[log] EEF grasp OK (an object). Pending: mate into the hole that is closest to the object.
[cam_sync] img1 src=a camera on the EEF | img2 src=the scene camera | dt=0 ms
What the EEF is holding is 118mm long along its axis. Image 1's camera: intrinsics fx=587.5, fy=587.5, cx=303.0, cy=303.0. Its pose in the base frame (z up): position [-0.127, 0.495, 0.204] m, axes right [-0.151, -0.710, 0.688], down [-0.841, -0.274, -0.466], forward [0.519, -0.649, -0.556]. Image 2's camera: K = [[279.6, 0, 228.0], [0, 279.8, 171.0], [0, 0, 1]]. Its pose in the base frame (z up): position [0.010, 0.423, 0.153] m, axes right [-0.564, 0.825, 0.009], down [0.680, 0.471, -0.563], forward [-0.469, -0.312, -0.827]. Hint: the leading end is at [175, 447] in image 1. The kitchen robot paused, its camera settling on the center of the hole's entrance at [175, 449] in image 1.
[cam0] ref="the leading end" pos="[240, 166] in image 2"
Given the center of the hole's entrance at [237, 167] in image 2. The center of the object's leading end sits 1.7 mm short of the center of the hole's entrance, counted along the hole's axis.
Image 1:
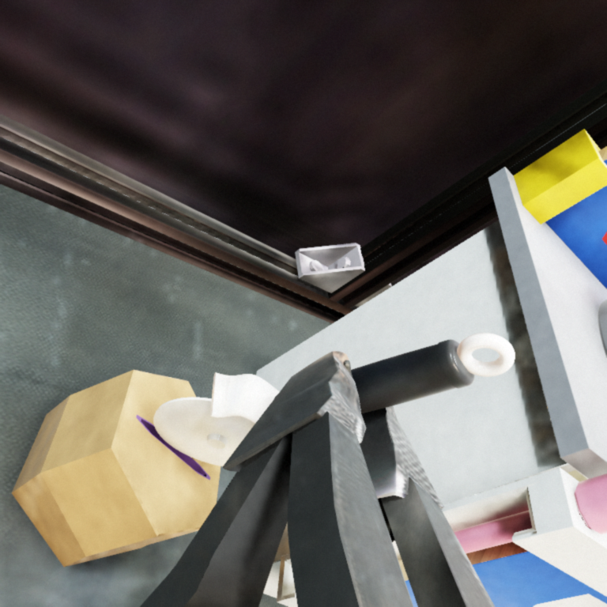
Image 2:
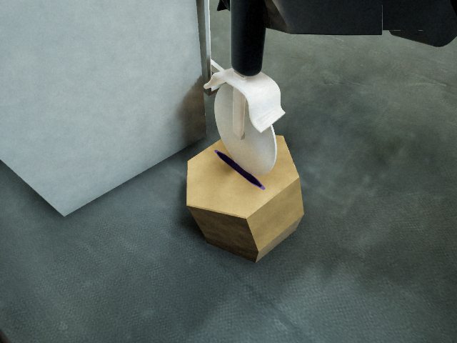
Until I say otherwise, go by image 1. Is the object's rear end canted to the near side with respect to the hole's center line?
Yes

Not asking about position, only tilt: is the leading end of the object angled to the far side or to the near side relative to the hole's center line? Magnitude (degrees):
15.0° to the far side

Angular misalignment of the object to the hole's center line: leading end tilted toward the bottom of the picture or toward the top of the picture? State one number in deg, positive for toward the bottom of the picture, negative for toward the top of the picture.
-2.2

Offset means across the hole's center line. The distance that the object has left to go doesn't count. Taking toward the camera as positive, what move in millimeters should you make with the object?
-2.2 mm

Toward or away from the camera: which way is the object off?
Toward the camera
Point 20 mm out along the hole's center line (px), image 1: [224, 432]
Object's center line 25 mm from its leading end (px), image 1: [227, 433]
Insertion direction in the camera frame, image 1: [-0.88, 0.35, 0.32]
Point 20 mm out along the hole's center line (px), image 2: [226, 136]
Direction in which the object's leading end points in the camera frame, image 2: [0.00, 0.70, 0.72]
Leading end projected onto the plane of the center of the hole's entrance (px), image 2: [241, 168]
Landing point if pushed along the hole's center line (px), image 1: [171, 448]

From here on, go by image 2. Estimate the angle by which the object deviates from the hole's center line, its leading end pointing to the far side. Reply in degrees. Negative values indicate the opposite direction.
4.1

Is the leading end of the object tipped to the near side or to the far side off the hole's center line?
Far side
